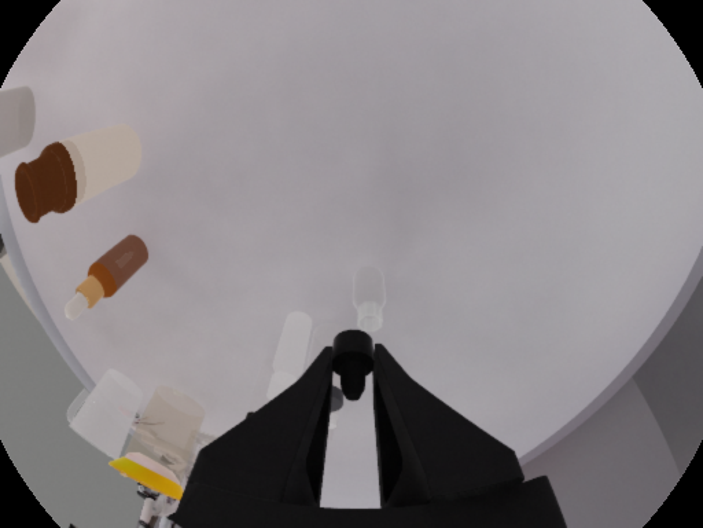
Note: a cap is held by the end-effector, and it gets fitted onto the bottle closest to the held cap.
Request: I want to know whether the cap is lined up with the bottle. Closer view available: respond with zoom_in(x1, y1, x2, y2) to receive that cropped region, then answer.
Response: zoom_in(200, 260, 400, 460)
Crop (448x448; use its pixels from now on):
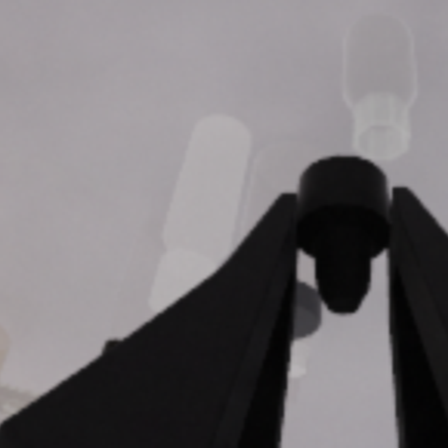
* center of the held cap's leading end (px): (343, 187)
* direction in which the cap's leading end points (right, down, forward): [0.02, -0.48, 0.88]
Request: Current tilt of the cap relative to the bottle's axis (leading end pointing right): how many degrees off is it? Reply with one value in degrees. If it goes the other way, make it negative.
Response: -1
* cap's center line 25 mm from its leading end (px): (341, 287)
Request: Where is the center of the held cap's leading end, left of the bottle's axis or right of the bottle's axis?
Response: left
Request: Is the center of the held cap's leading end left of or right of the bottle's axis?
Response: left
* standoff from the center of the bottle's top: 2.16 cm
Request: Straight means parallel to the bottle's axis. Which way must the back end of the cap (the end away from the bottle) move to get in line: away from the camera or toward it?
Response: Away from the camera
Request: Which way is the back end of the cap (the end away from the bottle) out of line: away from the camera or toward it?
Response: Toward it
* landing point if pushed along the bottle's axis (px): (345, 117)
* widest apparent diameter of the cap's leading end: 91 px
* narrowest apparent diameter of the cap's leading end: 62 px
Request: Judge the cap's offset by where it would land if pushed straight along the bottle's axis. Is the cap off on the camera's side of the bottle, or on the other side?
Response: the camera's side
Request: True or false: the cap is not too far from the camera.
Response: True
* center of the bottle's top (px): (381, 141)
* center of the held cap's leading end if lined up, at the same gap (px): (382, 211)
